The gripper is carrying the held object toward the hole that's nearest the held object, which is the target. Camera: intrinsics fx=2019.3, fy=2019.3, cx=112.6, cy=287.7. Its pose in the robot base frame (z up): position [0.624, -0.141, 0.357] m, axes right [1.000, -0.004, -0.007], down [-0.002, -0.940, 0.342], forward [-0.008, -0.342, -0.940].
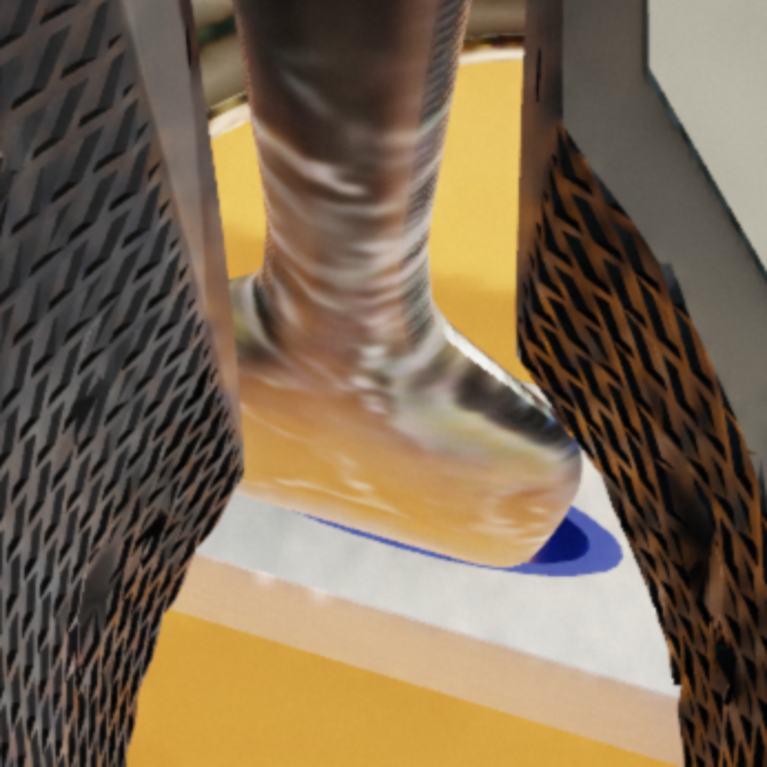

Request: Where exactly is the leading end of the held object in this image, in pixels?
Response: [345, 525]
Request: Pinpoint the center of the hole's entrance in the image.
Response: [403, 494]
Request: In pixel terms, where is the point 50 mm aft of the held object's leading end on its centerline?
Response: [346, 395]
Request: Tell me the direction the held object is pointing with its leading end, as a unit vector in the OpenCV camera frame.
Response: [0.11, 0.32, 0.94]
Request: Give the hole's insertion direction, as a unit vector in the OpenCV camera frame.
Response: [0.12, 0.32, 0.94]
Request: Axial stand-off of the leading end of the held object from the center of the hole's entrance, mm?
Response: Can't tell exactly from nearly end-on: probably 22 to 47 mm. A look from the side would settle it.
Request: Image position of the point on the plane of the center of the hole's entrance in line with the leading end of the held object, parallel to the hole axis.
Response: [349, 581]
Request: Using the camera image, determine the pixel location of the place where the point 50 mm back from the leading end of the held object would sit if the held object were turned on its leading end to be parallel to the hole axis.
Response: [335, 392]
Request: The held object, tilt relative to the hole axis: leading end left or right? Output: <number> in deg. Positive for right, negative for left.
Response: -1
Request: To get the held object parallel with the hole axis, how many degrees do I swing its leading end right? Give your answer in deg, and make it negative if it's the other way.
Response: 1
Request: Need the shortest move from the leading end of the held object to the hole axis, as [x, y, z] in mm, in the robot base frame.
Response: [6.7, 8.4, -5.8]
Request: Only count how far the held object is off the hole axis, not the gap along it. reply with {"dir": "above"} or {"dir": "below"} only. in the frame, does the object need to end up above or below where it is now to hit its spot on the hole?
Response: {"dir": "above"}
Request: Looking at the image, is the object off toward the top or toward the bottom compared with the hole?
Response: It's off toward the bottom of the image.
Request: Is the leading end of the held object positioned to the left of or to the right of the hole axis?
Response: left
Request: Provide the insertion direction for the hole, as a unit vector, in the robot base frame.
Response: [0.12, -0.62, -0.77]
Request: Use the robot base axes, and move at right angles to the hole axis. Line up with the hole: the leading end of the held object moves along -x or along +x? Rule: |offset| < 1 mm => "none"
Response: +x
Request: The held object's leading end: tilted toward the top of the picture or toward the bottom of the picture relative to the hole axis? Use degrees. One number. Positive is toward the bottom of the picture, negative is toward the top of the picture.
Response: 0
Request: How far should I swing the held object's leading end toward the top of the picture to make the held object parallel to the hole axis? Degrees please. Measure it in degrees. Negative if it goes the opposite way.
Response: 0
